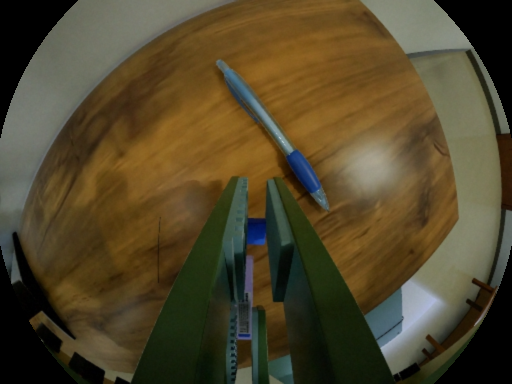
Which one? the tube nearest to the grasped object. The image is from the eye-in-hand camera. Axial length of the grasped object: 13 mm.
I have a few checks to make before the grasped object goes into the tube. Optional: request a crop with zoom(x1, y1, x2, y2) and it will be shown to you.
zoom(200, 200, 300, 300)
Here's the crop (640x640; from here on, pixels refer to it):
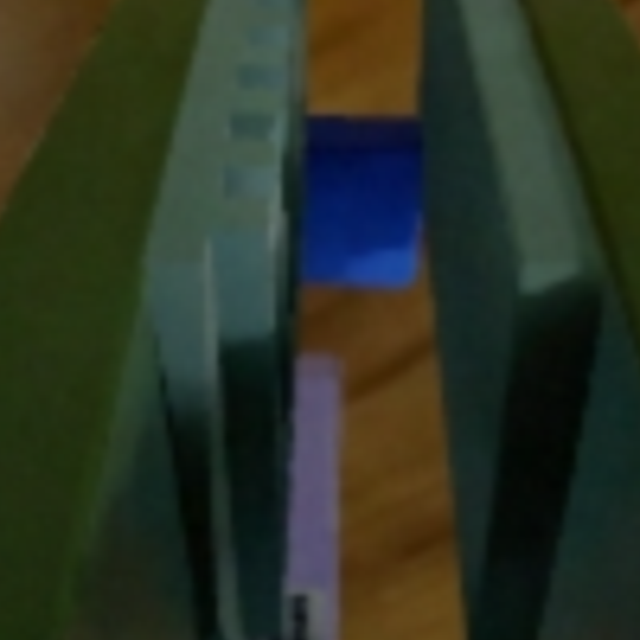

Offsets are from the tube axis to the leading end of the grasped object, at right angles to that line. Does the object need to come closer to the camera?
No.

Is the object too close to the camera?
Yes.

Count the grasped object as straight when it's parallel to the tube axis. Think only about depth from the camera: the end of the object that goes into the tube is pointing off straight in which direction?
Away from the camera

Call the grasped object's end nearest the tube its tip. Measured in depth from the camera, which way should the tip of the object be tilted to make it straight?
Toward the camera

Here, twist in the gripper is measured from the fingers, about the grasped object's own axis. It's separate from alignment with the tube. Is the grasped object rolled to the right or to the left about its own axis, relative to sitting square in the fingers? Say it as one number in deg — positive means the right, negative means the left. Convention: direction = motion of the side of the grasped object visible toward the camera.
-2

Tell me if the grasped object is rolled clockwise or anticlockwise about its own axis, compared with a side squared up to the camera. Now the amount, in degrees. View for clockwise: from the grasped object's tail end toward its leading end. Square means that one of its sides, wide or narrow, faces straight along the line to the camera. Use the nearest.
clockwise, 1°

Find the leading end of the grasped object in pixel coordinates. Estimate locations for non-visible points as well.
(354, 272)

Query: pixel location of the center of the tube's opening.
(276, 366)

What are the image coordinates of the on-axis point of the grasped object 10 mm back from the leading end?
(356, 162)

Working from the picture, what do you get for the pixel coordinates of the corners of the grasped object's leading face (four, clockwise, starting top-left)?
(295, 257), (415, 260), (416, 288), (292, 284)

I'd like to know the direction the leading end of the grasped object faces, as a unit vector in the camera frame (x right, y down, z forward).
[-0.02, 0.93, 0.36]

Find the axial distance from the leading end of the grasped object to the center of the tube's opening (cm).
1.0 cm

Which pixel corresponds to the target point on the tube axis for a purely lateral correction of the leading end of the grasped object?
(276, 251)

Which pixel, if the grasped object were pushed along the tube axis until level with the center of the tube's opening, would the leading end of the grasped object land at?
(352, 391)

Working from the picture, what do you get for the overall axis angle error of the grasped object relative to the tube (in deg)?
15°
